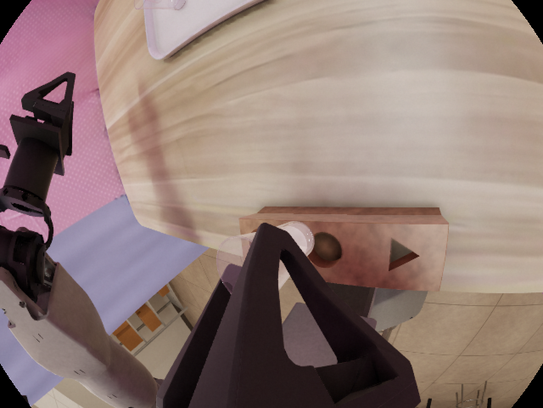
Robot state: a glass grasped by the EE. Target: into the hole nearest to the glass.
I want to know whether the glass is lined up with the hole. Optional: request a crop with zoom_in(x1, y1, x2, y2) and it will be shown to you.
zoom_in(240, 160, 360, 280)
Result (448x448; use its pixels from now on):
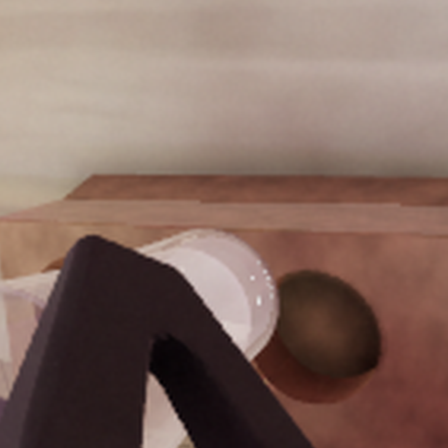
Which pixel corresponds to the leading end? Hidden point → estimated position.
[215, 295]
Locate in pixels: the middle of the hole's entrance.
[312, 339]
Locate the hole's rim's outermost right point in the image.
[380, 351]
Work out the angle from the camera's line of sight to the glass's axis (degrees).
30
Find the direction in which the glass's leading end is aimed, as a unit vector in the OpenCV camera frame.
[0.52, -0.14, 0.84]
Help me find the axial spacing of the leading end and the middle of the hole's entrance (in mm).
27
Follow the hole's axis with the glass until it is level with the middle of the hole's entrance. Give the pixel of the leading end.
[275, 258]
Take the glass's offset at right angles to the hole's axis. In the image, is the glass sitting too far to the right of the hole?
No
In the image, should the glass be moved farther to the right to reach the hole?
Yes
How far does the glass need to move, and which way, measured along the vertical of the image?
16 mm toward the bottom
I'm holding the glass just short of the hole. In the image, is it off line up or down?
up
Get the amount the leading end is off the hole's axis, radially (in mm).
18
